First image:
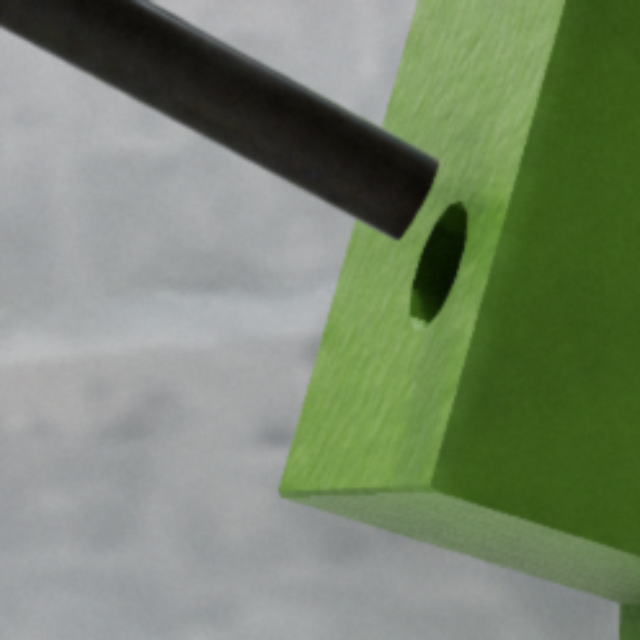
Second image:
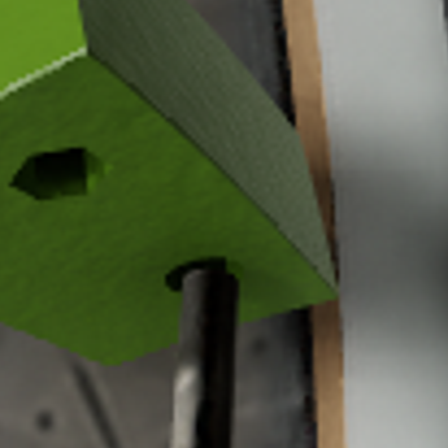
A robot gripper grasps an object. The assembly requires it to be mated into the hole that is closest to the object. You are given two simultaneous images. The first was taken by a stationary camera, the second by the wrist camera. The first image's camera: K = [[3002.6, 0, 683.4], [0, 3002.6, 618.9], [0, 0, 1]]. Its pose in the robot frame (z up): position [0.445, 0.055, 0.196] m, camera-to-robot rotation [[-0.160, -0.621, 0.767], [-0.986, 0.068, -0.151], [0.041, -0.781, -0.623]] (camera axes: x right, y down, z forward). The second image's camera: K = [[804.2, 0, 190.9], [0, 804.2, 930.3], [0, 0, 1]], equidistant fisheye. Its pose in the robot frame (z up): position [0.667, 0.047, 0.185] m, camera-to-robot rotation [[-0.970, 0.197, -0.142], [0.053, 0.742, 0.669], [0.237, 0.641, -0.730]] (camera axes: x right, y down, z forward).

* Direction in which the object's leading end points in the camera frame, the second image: [0.05, -0.98, -0.19]
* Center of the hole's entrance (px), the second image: [205, 276]
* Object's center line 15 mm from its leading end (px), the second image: [205, 381]
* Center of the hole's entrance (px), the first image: [438, 266]
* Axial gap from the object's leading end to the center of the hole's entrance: 3.5 mm
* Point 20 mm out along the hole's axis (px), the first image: [188, 177]
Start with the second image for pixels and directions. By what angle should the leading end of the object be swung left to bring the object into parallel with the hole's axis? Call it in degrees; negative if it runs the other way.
10.4
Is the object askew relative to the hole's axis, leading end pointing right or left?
Right
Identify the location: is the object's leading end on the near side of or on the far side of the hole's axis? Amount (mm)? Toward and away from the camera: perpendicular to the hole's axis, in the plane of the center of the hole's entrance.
Near side, 4.2 mm
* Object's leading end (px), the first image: [418, 200]
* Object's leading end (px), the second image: [210, 283]
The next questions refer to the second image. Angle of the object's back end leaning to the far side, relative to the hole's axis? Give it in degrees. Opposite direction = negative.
-7.2
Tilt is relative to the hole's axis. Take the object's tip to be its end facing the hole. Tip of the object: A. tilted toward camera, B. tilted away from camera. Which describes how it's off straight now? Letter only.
B
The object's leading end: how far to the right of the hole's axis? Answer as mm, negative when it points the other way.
0.5
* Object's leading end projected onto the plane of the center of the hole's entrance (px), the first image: [460, 216]
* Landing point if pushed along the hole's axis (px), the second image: [206, 261]
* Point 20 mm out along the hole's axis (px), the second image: [229, 408]
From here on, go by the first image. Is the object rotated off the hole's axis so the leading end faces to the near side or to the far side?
Near side
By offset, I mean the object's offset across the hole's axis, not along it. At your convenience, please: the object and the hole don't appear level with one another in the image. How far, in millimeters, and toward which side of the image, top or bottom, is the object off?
Toward the top, 4.1 mm
